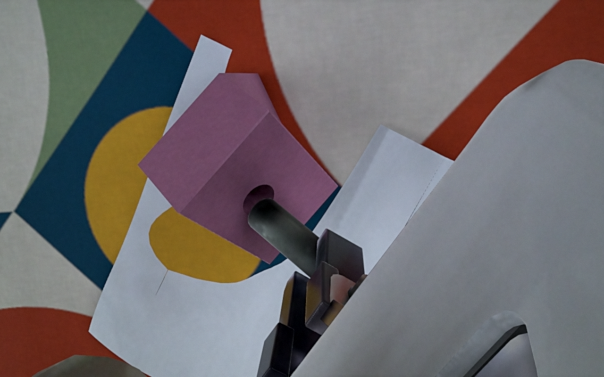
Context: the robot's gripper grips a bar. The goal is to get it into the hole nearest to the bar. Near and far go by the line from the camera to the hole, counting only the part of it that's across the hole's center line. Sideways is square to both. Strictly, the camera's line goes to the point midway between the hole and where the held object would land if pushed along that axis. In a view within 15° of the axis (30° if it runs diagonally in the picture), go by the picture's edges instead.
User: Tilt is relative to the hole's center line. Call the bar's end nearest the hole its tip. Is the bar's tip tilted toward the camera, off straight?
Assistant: Yes.
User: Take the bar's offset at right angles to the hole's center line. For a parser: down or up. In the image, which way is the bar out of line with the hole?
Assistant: down
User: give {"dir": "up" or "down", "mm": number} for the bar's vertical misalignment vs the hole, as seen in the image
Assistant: {"dir": "down", "mm": 3.3}
